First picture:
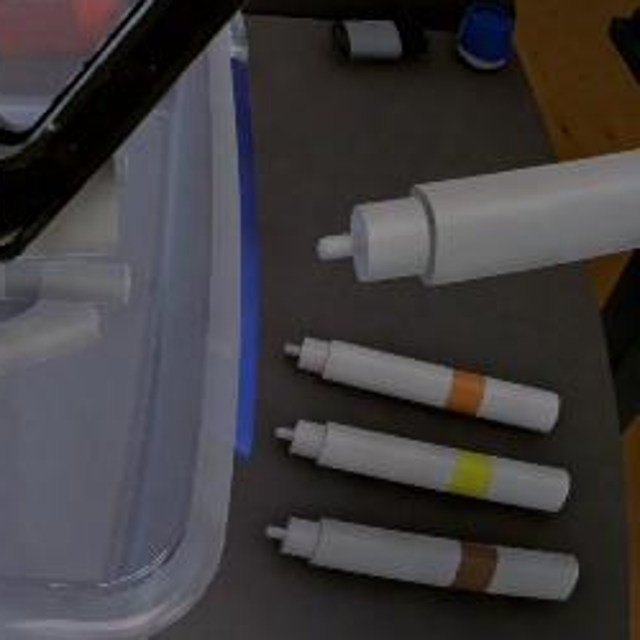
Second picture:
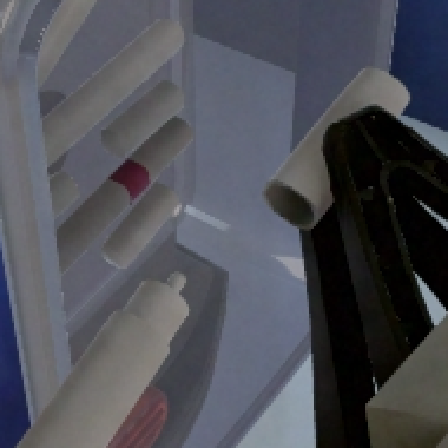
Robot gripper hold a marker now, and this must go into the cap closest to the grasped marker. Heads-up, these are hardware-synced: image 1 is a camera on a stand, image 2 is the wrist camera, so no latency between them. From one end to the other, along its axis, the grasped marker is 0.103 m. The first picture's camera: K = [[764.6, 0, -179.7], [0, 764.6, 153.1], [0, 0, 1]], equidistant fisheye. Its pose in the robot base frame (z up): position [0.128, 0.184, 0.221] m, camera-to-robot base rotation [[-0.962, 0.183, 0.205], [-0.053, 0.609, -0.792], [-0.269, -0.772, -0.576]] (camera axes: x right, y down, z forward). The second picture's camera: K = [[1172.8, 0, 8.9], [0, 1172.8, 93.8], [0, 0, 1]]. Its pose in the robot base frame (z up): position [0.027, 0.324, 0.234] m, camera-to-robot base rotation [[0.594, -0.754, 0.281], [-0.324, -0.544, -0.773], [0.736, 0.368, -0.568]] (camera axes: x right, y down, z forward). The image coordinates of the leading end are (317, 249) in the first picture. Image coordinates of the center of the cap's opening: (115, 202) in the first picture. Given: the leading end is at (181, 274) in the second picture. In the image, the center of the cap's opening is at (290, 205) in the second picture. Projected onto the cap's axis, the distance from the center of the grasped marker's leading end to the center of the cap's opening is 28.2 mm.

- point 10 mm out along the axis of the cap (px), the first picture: (188, 197)
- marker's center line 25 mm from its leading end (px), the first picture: (479, 226)
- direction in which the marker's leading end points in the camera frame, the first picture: [-0.89, 0.12, 0.43]
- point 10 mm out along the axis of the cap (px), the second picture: (262, 239)
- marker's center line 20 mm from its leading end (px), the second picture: (126, 353)
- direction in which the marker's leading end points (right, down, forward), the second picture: [0.58, -0.65, 0.50]
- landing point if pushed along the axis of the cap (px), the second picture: (263, 176)
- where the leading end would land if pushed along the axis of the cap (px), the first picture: (118, 263)
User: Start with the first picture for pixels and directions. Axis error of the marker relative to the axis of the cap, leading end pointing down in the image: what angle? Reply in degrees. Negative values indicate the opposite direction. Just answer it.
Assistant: +2
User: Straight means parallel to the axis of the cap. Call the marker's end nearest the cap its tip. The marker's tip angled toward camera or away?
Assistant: away
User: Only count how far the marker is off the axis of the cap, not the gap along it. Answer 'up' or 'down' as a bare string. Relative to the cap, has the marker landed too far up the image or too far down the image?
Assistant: down
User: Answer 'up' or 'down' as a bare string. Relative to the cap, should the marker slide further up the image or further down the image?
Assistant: up
